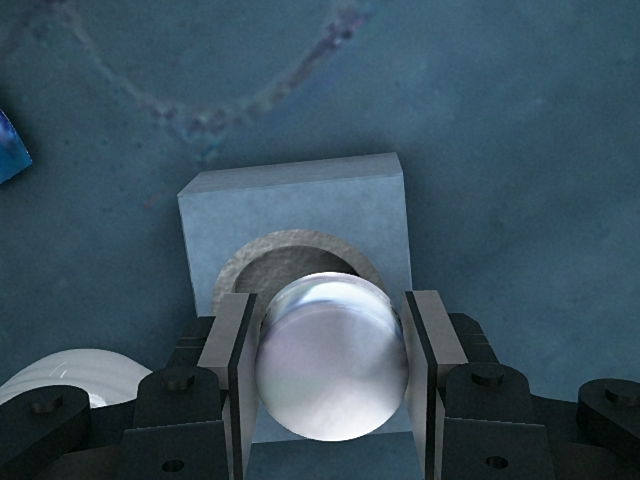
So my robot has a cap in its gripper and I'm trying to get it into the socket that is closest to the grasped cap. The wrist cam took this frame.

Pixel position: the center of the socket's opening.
(299,313)
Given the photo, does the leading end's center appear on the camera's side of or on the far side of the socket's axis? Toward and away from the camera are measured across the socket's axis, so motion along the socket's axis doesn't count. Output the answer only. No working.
camera's side
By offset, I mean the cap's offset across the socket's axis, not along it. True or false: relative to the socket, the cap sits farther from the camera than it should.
False
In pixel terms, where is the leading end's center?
(331,334)
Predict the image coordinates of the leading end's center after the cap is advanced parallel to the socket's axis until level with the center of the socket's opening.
(334,298)
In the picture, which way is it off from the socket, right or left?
right
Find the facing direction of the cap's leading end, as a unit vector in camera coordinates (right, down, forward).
[0.02, -0.31, 0.95]
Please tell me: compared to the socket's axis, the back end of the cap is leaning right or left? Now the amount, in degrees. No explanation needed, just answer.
right, 1°
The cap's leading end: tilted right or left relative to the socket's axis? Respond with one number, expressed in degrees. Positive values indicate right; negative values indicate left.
-1
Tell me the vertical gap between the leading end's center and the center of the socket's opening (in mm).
22.2 mm
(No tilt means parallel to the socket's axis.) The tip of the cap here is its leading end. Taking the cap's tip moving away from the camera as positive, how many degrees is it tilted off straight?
-2°
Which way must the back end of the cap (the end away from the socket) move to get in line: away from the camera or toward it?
Toward it
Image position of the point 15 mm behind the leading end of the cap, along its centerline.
(331,366)
